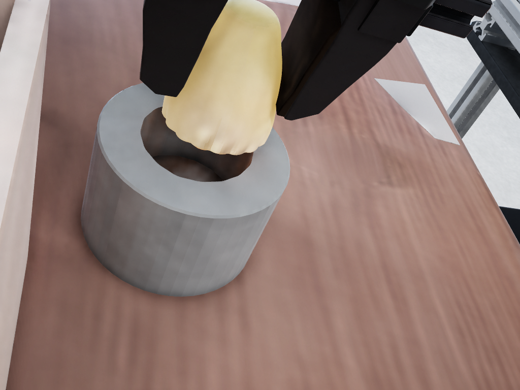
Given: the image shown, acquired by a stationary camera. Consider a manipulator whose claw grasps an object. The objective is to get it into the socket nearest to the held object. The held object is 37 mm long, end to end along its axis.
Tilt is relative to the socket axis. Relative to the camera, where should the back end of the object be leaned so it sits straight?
Toward the camera
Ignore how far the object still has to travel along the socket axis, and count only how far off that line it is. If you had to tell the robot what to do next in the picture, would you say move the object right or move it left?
I'd say move it left.
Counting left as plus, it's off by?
-3 mm
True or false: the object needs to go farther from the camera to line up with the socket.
False
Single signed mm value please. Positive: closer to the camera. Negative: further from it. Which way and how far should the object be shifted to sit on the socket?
5
